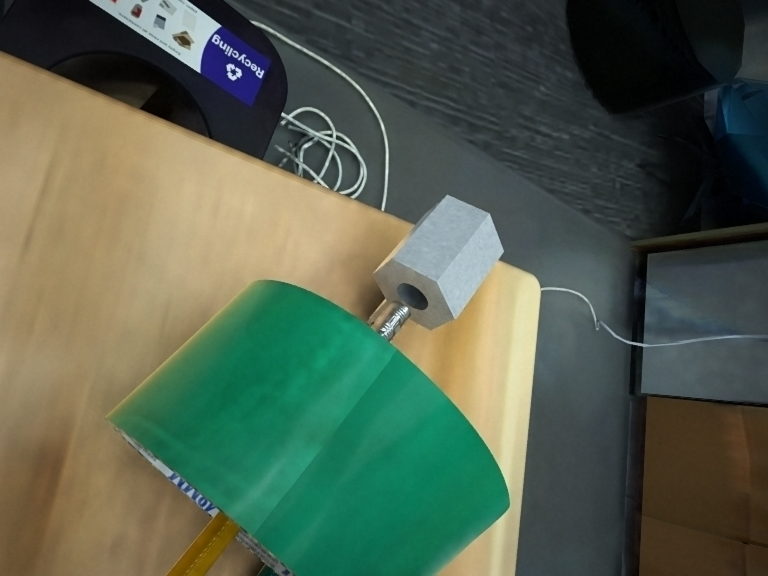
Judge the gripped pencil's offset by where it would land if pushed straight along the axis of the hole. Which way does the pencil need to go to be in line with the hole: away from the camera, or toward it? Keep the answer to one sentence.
It needs to go away from the camera.
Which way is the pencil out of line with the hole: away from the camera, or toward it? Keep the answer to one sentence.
It is out of line toward the camera.
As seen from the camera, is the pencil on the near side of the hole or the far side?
near
